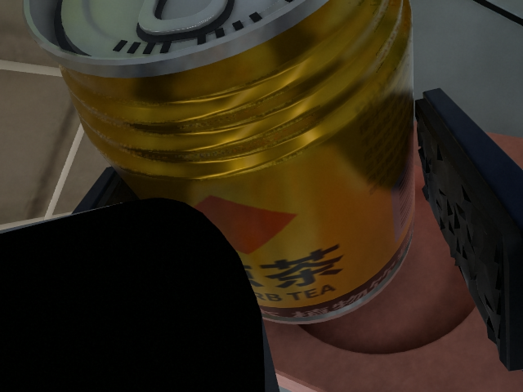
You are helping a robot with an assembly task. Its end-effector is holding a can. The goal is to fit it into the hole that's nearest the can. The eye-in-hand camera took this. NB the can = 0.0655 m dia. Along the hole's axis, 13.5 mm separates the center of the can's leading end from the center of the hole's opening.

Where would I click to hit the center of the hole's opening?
(371, 245)

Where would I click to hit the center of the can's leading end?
(302, 220)

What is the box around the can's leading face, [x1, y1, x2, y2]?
[202, 137, 414, 324]

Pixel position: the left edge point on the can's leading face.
(202, 245)

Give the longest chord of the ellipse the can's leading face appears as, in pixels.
215

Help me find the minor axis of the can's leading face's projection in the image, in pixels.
183

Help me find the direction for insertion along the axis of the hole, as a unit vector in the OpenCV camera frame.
[0.25, 0.57, 0.78]

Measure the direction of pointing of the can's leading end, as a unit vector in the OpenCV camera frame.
[0.26, 0.54, 0.80]

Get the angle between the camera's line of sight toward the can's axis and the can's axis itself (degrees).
32.1

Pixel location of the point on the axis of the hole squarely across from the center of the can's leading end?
(368, 222)

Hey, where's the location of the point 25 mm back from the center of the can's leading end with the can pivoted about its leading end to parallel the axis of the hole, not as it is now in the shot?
(285, 170)

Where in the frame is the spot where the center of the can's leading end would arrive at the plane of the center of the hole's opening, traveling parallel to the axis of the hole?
(310, 242)

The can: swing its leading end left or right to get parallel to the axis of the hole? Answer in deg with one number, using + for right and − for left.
-0.7

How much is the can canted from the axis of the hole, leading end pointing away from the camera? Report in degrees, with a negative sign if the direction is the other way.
2.0

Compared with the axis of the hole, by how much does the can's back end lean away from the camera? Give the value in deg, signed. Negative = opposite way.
-2.0

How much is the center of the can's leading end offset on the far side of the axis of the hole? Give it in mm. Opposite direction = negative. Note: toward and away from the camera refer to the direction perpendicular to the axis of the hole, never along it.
6.3

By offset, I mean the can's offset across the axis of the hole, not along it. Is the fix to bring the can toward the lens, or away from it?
Toward the lens, 6.3 mm.
